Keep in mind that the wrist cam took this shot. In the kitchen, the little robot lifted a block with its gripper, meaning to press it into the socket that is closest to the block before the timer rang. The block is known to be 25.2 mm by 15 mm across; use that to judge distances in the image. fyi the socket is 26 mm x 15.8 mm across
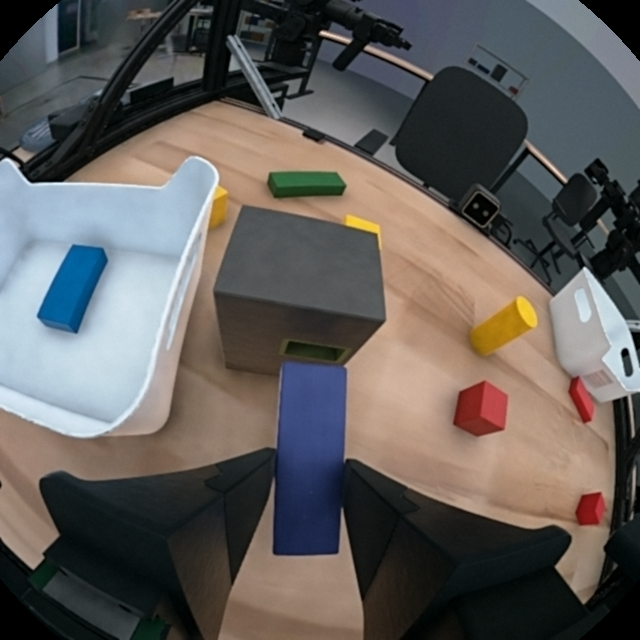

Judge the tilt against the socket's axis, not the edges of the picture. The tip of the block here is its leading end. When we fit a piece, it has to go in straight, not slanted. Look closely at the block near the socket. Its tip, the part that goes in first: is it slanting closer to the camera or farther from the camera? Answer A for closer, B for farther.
A
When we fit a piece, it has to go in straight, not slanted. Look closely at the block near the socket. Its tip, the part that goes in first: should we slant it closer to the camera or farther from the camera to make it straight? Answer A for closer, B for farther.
B
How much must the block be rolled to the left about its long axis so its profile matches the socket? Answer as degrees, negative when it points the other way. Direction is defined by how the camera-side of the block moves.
-3
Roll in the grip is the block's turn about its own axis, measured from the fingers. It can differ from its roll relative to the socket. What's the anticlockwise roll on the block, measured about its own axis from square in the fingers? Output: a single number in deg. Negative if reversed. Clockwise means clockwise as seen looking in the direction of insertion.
-9
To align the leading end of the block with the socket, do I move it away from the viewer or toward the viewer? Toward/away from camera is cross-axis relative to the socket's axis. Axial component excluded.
Away
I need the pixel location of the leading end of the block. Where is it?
(312, 367)
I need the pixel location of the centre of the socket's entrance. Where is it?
(314, 351)
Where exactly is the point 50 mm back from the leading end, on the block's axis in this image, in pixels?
(306, 491)
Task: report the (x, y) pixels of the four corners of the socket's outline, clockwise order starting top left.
(288, 340), (346, 349), (336, 361), (283, 354)
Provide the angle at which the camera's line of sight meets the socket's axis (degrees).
67°
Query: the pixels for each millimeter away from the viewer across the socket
0.9
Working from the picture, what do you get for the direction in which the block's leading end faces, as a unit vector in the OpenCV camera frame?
[0.05, -0.93, 0.37]
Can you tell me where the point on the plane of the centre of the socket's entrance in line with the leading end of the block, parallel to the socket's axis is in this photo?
(314, 340)
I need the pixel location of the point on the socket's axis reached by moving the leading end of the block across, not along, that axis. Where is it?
(312, 376)
